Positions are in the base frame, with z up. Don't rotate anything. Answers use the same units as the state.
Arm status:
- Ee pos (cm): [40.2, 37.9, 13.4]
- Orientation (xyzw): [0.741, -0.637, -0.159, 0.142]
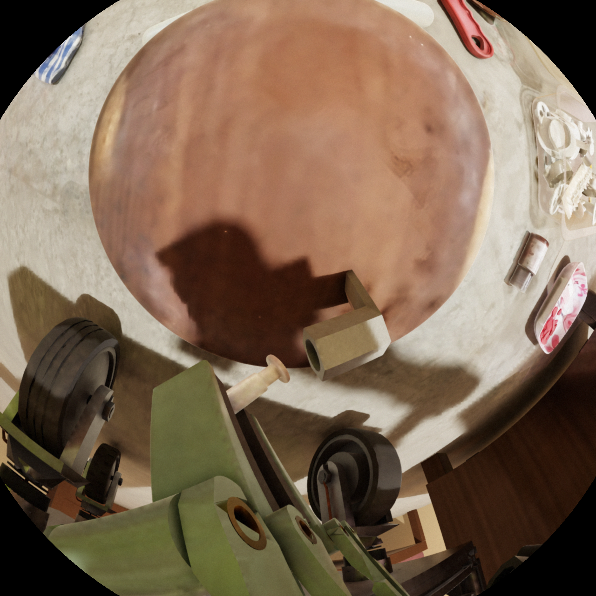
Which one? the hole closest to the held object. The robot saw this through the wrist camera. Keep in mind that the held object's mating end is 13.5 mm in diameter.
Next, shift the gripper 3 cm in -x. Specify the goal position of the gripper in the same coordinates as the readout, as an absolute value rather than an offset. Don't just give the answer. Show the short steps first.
Now at [40.2, 37.9, 13.4]
Move by [-3.0, 0.0, 0.0]
x: 40.2 - 3.0 = 37.2
y: 37.9 + 0.0 = 37.9
z: 13.4 + 0.0 = 13.4
So: [37.2, 37.9, 13.4]
